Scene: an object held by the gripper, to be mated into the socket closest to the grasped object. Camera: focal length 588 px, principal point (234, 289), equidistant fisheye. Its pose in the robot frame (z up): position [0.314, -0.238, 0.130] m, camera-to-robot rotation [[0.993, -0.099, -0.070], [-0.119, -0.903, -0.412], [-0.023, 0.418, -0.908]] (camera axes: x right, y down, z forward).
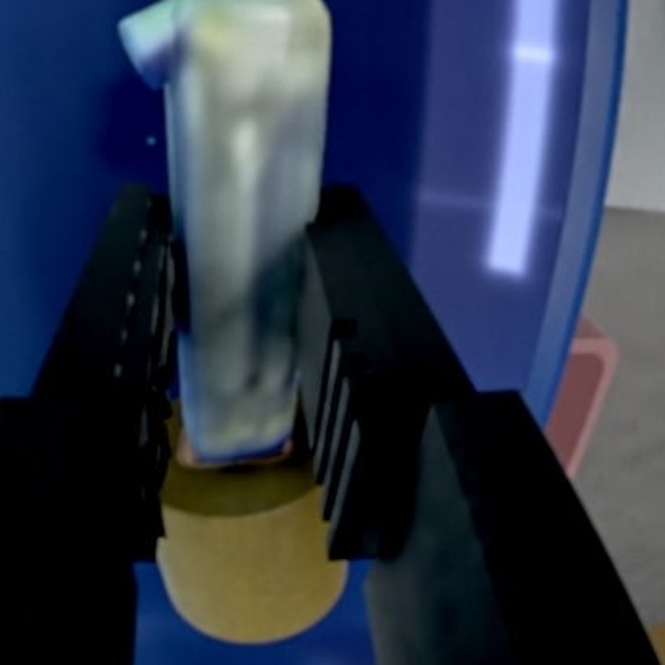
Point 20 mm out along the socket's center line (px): (218, 324)
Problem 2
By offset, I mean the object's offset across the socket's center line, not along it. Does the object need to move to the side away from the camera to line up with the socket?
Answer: Yes
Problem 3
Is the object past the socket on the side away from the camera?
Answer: No
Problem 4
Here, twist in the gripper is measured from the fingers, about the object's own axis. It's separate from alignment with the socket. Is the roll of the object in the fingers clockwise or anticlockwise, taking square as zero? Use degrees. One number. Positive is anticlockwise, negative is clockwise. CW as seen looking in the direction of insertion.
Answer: 10
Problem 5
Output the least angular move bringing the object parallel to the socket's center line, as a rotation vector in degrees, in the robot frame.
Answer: [-12, 0, 7]
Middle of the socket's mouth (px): (236, 439)
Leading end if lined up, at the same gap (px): (235, 432)
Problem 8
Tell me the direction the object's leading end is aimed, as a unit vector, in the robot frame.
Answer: [-0.13, -0.97, -0.20]
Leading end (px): (236, 442)
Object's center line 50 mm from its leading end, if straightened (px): (184, 86)
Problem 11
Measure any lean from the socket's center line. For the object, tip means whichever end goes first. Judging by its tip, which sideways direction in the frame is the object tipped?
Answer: Left
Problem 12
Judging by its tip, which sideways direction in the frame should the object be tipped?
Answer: Right
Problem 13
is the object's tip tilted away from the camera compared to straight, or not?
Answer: yes
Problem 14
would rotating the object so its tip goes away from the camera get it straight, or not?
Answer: no
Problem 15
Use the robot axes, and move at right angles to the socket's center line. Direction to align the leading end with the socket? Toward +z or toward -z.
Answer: -z
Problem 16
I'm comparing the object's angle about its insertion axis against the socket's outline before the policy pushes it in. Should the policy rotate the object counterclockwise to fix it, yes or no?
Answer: No.
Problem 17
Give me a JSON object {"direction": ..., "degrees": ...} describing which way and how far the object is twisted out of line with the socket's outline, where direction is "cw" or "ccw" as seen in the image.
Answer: {"direction": "ccw", "degrees": 12}
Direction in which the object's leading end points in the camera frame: [-0.01, 0.80, 0.59]
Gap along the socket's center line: 1.4 mm
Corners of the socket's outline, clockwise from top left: (187, 423), (285, 414), (290, 456), (182, 466)
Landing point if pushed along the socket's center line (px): (237, 450)
